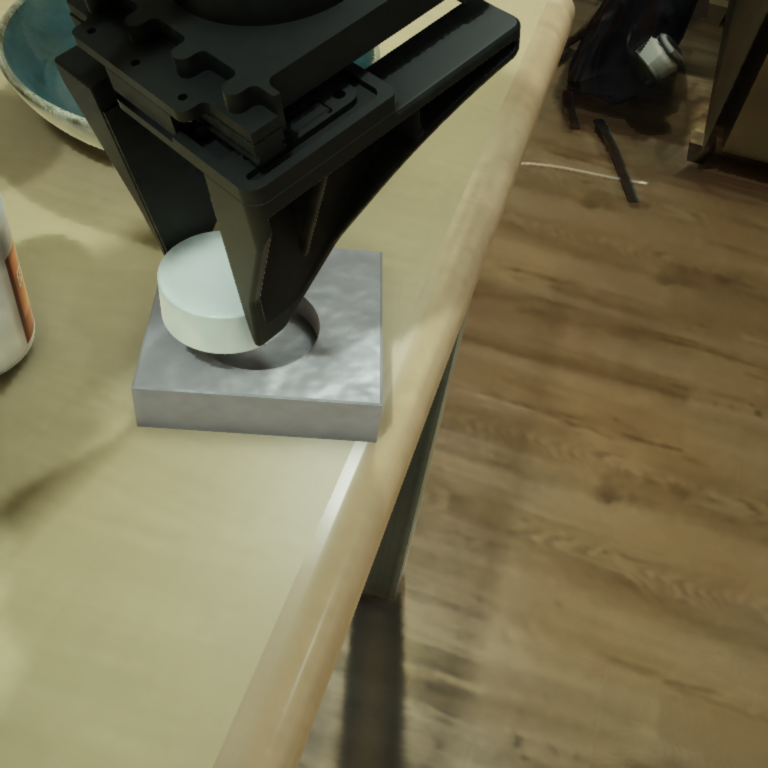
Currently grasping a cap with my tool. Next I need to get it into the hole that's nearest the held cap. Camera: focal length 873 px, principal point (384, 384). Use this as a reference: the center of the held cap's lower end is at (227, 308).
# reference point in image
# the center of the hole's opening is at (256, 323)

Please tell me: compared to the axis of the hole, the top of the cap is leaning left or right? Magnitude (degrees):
Left, 1 degree
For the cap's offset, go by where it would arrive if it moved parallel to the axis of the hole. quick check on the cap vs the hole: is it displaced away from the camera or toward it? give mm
toward the camera, 8.4 mm
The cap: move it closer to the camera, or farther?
Farther
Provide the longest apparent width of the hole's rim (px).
128 px
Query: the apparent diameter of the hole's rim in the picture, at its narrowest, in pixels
88 px
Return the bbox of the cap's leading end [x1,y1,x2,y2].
[161, 266, 291, 354]
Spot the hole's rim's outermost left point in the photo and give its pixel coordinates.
(191, 323)
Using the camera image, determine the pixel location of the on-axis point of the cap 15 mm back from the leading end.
(224, 275)
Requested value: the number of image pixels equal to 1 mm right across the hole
2.7
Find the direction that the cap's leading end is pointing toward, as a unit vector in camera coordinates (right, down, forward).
[-0.09, 0.66, 0.74]
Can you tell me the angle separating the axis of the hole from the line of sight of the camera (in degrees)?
46 degrees
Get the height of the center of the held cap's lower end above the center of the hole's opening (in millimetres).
15.6 mm
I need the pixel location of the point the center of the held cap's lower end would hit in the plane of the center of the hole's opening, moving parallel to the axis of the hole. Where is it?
(228, 339)
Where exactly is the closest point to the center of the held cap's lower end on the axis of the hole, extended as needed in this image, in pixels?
(256, 292)
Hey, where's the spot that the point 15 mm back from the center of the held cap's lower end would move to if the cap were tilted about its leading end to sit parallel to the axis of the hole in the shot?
(226, 275)
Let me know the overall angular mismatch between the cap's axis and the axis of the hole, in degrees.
1 degree
